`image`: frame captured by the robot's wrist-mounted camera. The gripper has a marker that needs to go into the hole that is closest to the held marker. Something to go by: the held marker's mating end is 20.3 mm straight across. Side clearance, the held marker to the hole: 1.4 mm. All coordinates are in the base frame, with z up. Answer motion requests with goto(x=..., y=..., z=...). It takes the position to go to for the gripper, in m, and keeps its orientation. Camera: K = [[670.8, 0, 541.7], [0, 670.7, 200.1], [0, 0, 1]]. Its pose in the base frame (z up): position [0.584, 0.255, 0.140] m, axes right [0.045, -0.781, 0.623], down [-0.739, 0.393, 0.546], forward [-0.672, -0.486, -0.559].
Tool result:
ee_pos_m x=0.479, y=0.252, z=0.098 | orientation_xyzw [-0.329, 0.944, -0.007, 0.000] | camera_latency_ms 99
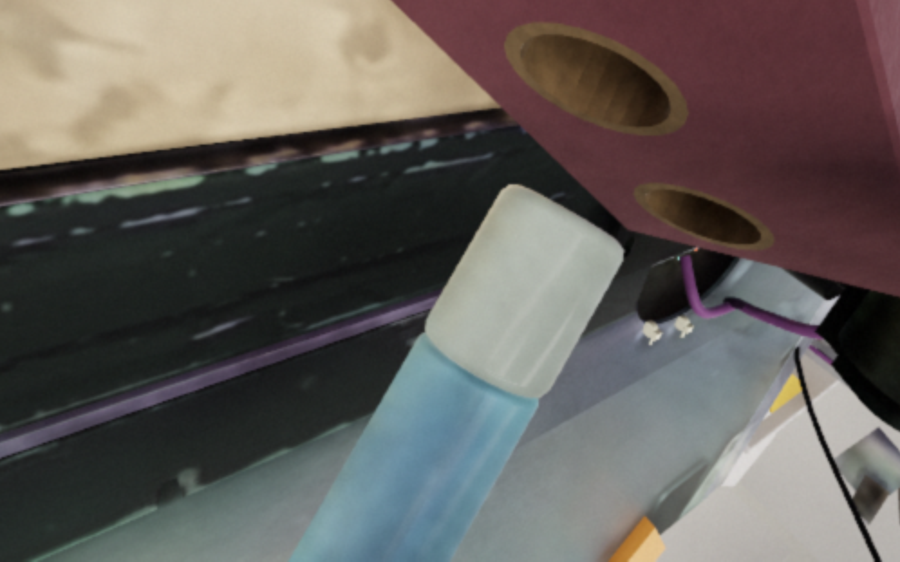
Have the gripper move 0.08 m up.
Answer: goto(x=0.479, y=0.252, z=0.178)
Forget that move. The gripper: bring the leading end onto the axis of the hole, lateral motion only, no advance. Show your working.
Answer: Now at x=0.479, y=0.252, z=0.098
Move by x=0.006, y=0.004, z=-0.001
x: 0.479 + 0.006 = 0.485
y: 0.252 + 0.004 = 0.256
z: 0.098 - 0.001 = 0.097
Final answer: goto(x=0.485, y=0.256, z=0.097)
